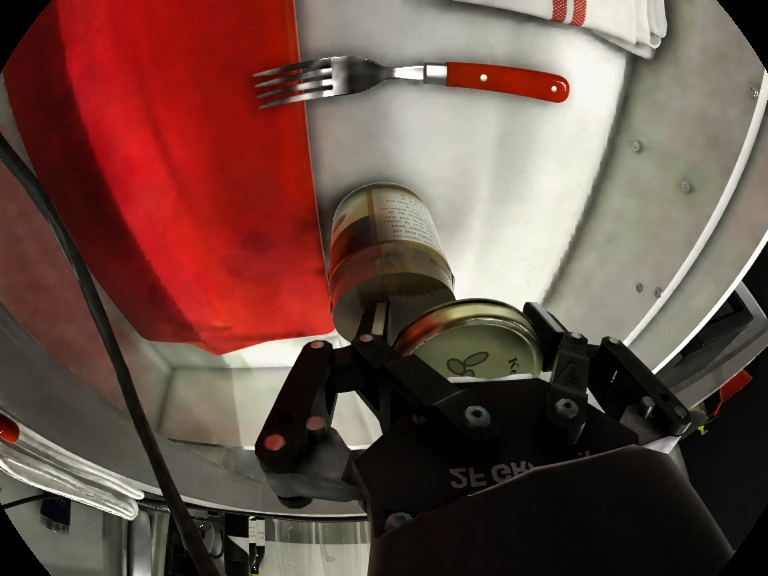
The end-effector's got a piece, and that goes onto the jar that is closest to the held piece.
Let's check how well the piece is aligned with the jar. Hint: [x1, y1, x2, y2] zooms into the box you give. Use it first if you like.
[250, 170, 610, 530]
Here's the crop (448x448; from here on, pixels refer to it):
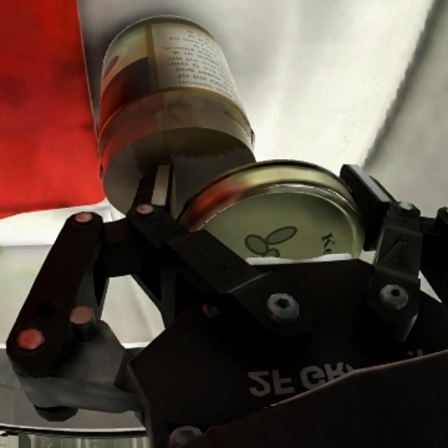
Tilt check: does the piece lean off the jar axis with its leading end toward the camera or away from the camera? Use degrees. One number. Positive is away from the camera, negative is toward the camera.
19
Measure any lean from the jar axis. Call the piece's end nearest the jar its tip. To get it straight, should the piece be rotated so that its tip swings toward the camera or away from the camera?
Toward the camera
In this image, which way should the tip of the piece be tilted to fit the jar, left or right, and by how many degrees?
Left, 3 degrees
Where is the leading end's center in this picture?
[267, 241]
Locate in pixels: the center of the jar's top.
[181, 184]
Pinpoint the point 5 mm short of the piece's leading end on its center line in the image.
[269, 250]
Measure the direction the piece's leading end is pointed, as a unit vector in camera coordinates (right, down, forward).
[0.04, -0.49, 0.87]
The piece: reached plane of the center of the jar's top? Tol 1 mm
No
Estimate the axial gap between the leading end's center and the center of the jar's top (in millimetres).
33.6 mm
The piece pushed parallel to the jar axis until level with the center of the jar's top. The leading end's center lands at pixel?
[248, 174]
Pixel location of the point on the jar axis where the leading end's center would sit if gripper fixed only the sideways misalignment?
[191, 253]
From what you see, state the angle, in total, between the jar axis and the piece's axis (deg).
19°
